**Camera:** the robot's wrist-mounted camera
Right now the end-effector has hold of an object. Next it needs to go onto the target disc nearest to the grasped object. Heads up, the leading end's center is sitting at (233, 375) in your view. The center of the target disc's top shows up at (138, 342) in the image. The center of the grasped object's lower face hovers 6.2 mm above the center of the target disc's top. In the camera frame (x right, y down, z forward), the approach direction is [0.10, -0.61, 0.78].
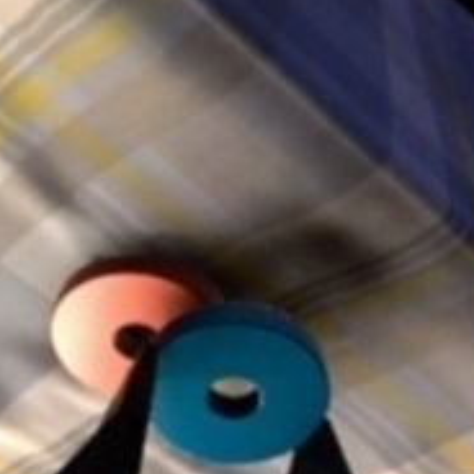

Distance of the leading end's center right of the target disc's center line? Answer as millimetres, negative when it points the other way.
+24

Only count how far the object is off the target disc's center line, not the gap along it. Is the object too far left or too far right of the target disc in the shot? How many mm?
Right, 24 mm

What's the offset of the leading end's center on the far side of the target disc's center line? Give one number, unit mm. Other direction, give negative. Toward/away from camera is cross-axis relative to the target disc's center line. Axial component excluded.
+1

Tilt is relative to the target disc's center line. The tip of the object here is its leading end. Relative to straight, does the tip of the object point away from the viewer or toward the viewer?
away

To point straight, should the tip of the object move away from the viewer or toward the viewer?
toward
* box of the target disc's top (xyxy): [50, 272, 229, 404]
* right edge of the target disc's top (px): (229, 355)
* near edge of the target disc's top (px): (144, 272)
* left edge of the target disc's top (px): (48, 330)
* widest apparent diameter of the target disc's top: 180 px
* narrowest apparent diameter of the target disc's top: 130 px
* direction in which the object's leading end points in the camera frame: [0.06, -0.55, 0.83]
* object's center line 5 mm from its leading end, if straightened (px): (232, 391)
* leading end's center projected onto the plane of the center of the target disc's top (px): (235, 357)
